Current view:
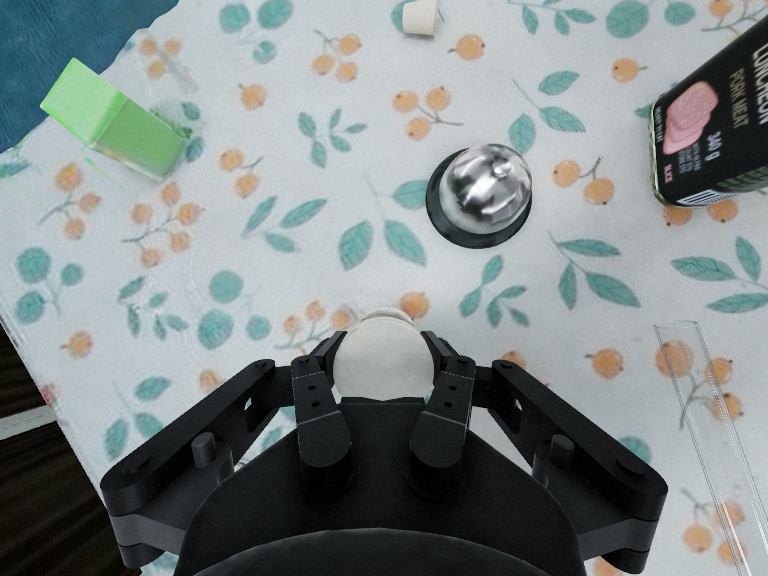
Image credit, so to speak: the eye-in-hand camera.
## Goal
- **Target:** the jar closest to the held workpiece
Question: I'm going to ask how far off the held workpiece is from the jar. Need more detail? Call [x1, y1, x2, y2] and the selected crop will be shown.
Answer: [310, 270, 470, 430]
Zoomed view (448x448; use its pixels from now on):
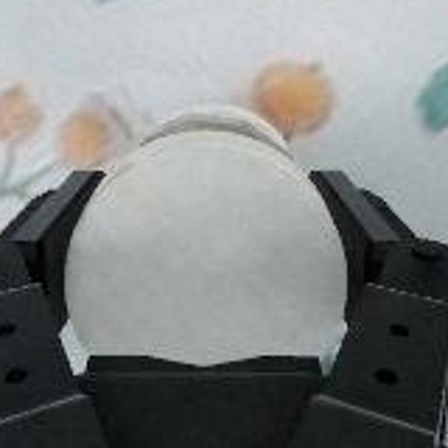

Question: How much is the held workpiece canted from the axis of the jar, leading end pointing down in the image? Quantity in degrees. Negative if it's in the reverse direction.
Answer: -7

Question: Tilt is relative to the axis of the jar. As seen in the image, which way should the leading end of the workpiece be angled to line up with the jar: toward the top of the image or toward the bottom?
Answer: bottom

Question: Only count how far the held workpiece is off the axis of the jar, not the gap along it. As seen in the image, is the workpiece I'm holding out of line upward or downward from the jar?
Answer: downward

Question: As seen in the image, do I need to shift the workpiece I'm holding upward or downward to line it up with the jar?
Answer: upward

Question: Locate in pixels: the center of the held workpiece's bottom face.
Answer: (206, 258)

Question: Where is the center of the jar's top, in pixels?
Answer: (204, 224)

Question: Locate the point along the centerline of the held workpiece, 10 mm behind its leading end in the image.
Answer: (205, 279)

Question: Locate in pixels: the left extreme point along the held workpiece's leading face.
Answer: (76, 258)

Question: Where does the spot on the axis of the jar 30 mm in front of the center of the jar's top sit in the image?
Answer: (191, 264)

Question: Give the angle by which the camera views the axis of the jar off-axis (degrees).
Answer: 13°

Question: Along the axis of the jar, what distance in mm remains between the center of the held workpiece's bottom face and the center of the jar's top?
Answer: Hard to tell when looking along the axis: about 0 to 12 mm. A side view would help.

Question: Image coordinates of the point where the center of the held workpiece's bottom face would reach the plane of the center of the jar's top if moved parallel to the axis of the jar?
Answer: (207, 252)
